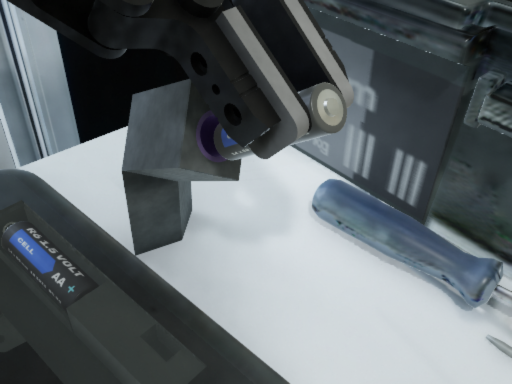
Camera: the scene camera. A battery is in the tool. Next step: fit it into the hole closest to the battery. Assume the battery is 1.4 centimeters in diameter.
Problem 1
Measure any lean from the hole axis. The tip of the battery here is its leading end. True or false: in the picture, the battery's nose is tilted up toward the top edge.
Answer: False

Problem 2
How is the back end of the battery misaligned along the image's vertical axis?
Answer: Tilted up

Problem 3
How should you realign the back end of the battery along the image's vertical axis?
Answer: Tilt it down

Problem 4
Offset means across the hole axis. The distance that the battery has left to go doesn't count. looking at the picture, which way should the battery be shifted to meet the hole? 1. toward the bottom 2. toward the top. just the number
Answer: 2

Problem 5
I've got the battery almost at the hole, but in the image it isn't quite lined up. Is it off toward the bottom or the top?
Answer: bottom

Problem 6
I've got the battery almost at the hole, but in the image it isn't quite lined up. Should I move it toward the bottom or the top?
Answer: top

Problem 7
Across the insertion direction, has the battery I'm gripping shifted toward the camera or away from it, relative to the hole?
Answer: It has shifted away from the camera.

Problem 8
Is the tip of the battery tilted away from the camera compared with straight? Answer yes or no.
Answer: yes

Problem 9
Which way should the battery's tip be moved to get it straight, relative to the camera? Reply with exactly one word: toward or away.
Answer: toward

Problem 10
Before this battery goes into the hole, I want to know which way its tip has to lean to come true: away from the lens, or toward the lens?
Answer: Toward the lens
